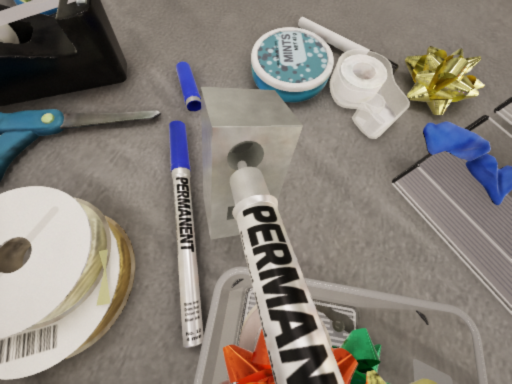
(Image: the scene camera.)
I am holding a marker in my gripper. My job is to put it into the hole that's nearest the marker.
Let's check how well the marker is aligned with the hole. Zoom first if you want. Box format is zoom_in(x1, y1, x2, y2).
zoom_in(180, 130, 310, 260)
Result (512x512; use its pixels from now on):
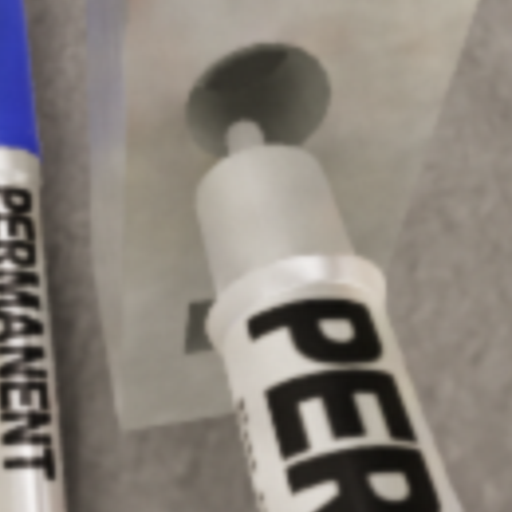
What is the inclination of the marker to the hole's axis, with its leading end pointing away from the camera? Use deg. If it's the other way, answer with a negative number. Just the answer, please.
-3
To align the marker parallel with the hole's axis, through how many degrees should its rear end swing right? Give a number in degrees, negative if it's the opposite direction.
2
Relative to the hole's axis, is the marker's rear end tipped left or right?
Left
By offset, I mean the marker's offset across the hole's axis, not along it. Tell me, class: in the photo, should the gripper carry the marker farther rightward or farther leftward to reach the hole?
It should carry it farther rightward.
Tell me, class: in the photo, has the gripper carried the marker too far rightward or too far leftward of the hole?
It has carried it too far leftward.
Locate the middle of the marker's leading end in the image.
(240, 126)
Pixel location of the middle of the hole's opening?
(259, 106)
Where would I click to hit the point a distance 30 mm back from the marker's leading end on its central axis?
(328, 414)
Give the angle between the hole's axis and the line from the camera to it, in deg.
41 deg
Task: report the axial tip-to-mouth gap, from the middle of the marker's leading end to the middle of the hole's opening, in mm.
2.9 mm
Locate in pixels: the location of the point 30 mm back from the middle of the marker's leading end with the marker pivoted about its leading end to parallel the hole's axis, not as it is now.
(341, 398)
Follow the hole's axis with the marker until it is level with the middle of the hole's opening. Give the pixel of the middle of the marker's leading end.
(233, 106)
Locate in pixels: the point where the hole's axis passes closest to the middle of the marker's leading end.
(267, 126)
